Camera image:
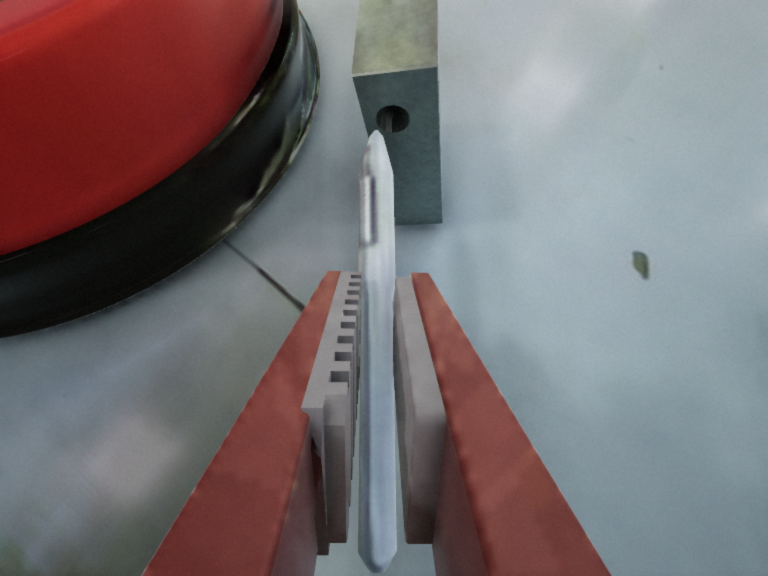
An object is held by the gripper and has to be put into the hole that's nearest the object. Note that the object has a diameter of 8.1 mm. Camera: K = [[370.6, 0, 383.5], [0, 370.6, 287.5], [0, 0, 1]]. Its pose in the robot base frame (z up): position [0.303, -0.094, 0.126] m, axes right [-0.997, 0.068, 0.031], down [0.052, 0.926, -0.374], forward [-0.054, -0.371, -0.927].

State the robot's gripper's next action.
Tilt the object's rear end 3.1 degrees left, pivoting on its leading end. Move the object 4 mm right. Then slide it straight in.

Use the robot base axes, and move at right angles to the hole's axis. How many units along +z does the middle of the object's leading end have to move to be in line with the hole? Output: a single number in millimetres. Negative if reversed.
0

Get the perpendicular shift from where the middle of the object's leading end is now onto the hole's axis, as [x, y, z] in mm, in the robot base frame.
[-4.0, 0.5, 0.2]

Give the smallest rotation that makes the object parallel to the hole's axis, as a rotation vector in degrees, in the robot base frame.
[1, 0, -3]

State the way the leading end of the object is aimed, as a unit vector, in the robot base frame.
[-0.06, -1.00, 0.01]

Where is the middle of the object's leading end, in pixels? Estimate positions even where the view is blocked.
[376, 131]

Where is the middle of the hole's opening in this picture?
[392, 119]

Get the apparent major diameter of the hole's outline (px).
34

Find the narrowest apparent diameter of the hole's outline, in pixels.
27

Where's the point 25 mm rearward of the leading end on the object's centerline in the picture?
[376, 214]

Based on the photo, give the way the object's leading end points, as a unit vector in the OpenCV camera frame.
[-0.01, -0.93, 0.37]

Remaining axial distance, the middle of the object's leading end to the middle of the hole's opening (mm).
4 mm

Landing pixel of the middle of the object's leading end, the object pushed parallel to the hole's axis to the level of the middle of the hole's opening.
[377, 119]
